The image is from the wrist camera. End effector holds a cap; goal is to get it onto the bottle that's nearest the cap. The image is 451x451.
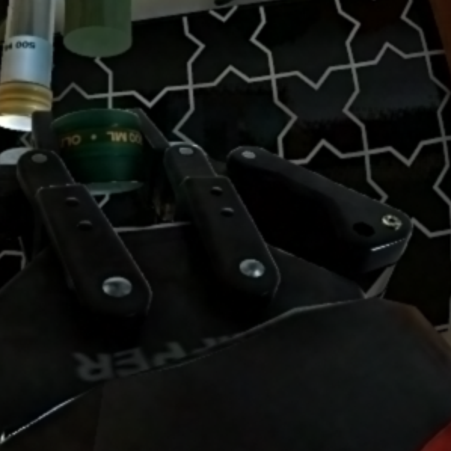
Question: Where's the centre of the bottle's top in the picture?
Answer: (97, 42)
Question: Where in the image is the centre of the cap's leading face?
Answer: (94, 121)
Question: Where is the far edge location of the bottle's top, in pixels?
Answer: (97, 57)
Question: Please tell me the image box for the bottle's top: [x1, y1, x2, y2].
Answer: [63, 26, 132, 57]
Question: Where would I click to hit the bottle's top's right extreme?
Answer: (132, 43)
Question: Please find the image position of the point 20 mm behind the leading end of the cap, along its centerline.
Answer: (98, 179)
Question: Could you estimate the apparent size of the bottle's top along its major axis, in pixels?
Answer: 69 px
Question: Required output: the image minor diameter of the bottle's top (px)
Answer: 31 px
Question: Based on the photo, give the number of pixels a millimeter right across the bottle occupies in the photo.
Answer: 2.7
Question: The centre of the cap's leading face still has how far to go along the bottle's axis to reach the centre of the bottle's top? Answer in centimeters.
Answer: 3.00 cm
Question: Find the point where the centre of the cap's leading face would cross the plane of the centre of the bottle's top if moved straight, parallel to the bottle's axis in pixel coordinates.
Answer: (97, 42)
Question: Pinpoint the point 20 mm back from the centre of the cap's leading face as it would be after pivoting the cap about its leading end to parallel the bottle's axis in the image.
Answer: (91, 180)
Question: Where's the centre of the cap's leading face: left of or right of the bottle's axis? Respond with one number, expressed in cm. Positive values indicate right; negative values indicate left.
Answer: -0.02
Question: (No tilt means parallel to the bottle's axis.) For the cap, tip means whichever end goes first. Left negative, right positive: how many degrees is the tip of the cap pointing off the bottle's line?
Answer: -7°
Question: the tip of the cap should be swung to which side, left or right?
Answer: right
